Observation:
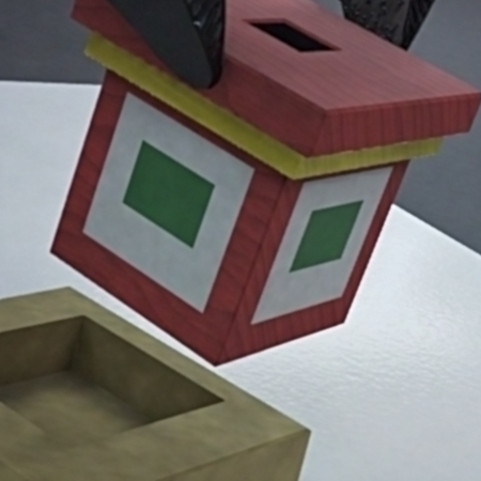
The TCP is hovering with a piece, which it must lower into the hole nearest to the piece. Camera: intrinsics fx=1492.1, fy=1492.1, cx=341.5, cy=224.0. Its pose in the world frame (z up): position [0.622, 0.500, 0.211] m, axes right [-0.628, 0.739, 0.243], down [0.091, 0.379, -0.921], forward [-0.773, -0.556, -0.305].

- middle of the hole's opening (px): (77, 375)
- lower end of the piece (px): (200, 290)
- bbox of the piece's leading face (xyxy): [47, 224, 345, 369]
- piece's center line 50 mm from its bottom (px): (266, 105)
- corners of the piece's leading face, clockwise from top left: (47, 252), (188, 224), (345, 325), (215, 369)
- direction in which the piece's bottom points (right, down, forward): [-0.34, 0.87, 0.35]
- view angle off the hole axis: 64 deg
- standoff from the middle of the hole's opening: 36.2 mm
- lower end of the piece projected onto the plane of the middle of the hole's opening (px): (170, 420)
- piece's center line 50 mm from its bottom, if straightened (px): (246, 96)
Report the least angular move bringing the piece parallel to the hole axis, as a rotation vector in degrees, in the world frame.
[7, 1, 0]
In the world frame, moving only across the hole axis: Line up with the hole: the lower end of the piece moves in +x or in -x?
+x
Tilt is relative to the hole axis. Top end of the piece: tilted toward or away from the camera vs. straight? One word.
toward
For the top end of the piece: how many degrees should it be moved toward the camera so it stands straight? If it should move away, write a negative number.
-4°
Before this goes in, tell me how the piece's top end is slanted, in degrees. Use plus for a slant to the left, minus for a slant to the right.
-6°
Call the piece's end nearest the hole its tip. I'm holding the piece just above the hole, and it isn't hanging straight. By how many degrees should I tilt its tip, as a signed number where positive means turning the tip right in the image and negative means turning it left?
6°
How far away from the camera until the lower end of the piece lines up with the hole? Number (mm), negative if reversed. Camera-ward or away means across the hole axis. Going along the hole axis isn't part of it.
14.7
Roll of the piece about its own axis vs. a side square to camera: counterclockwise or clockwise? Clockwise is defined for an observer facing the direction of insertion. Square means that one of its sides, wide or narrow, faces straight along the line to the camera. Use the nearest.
clockwise
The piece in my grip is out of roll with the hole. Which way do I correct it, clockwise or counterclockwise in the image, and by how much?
Clockwise, by 4°.
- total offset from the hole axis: 29.5 mm
